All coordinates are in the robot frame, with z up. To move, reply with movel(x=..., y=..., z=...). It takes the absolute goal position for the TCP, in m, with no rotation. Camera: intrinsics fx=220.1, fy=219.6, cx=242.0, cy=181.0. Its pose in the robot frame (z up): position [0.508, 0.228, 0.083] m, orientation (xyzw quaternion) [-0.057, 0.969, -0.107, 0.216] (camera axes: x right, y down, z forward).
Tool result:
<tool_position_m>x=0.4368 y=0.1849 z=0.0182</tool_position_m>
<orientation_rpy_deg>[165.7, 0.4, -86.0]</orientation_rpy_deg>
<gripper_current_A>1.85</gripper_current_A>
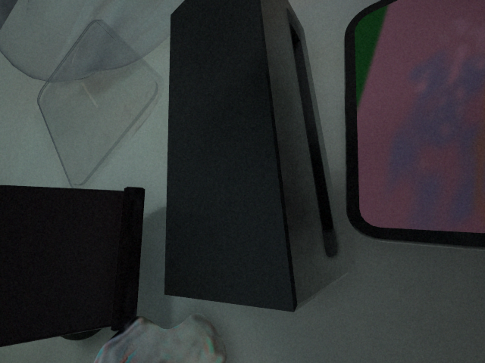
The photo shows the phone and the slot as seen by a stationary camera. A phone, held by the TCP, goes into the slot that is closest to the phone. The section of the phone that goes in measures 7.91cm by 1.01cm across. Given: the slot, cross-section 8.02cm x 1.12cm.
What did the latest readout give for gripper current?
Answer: 1.85 A
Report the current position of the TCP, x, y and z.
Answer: x=0.4368 y=0.1849 z=0.0182
